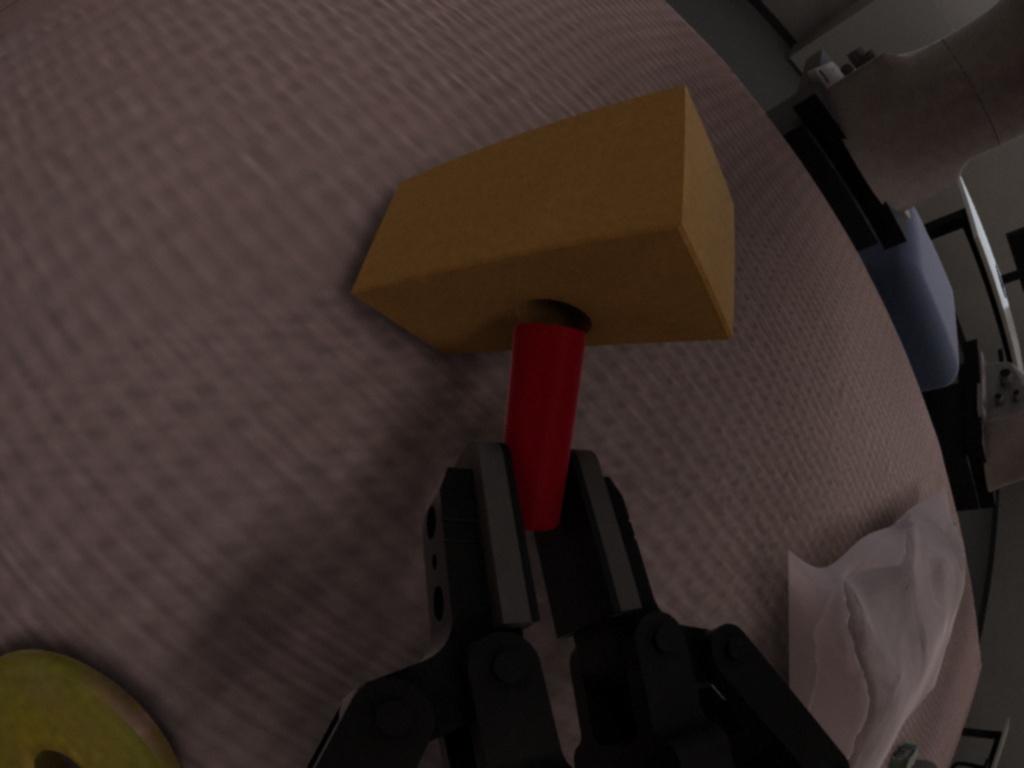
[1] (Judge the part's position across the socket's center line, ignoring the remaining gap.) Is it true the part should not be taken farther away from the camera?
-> No
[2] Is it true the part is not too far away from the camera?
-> Yes
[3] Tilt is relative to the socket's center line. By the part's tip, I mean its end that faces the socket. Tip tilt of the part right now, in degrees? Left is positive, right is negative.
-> +6.5°
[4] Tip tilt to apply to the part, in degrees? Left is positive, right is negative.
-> -6.5°
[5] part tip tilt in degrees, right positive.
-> -6.5
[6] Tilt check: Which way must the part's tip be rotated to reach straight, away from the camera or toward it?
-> The tip must be rotated 15.3° away from the camera.
